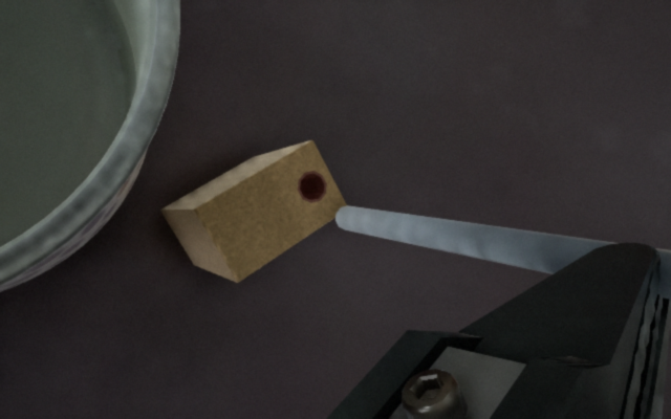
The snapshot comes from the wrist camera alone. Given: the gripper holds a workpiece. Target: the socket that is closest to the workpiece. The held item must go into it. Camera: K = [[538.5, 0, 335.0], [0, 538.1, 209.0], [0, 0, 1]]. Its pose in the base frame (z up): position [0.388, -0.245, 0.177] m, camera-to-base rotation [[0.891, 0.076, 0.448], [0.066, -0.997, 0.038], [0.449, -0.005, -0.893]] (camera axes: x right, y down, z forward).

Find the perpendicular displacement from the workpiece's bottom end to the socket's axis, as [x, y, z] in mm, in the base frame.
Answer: [-9.4, 7.3, 0.0]
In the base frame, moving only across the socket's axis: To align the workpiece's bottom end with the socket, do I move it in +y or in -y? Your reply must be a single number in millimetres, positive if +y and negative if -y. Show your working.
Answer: Move down in the image ≈ -8.3 mm, along [0.12, -0.99, 0.00]
Move away from the camera ≈ -8.5 mm, along [0.99, 0.12, 0.00]
y: -8.3 × -0.99 + -8.5 × 0.12 = 7.2 mm
=> +7.2
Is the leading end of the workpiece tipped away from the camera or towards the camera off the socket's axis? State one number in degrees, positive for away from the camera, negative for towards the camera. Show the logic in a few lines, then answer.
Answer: If it were straight, the workpiece would be seen about 28° from end-on
It's seen about 32° from end-on
Its rear end leans 32 - 28 = 4° away from the camera, so its leading end points towards the camera
=> -4
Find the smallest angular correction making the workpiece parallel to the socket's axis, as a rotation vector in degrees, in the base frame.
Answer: [-4, -4, 0]
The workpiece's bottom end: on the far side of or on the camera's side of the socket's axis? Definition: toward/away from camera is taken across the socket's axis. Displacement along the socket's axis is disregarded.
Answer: Far side
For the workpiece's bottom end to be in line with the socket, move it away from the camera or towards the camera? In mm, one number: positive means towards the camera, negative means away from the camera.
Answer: +8.5
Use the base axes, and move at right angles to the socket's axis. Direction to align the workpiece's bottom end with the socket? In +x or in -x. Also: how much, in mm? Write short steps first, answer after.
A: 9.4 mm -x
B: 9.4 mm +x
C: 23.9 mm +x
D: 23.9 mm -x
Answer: Move down in the image ≈ -8.3 mm, along [0.12, -0.99, 0.00]
Move away from the camera ≈ -8.5 mm, along [0.99, 0.12, 0.00]
x: -8.3 × 0.12 + -8.5 × 0.99 = -9.4 mm
=> A
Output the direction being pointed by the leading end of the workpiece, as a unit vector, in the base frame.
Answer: [-0.07, 0.08, -0.99]
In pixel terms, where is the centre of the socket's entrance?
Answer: [312, 186]
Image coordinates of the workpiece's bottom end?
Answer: [344, 217]
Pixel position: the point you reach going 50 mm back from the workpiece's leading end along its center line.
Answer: [485, 242]
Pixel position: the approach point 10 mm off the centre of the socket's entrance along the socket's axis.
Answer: [329, 185]
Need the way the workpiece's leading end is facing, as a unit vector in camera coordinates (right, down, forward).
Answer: [-0.51, -0.08, 0.86]
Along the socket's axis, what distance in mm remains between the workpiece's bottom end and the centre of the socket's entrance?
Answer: 0.9 mm
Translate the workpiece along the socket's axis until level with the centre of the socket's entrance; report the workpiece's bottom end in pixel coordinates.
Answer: [342, 217]
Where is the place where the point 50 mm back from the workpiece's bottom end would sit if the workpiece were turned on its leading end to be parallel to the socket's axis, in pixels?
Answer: [472, 219]
